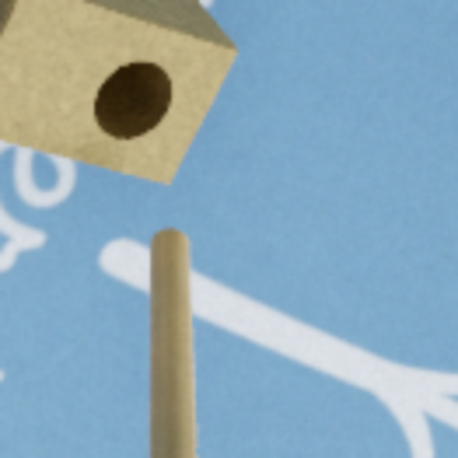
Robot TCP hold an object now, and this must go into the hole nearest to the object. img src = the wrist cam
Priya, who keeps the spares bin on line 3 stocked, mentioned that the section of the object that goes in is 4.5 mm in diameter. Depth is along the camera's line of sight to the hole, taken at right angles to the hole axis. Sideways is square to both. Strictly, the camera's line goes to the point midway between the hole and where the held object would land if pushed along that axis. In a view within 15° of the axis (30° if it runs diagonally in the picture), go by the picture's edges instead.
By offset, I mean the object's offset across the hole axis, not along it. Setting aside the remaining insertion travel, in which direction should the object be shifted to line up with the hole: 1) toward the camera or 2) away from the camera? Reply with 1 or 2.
1
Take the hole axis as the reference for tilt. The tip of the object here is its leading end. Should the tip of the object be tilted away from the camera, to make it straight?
No
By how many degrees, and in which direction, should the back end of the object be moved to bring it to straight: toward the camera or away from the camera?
13°, away from the camera
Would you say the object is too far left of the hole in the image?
Yes
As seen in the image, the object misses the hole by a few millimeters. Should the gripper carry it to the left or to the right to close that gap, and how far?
To the right, 5.6 mm
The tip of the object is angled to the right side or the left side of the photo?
It is angled to the right side.
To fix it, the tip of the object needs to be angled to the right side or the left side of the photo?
It needs to be angled to the left side.
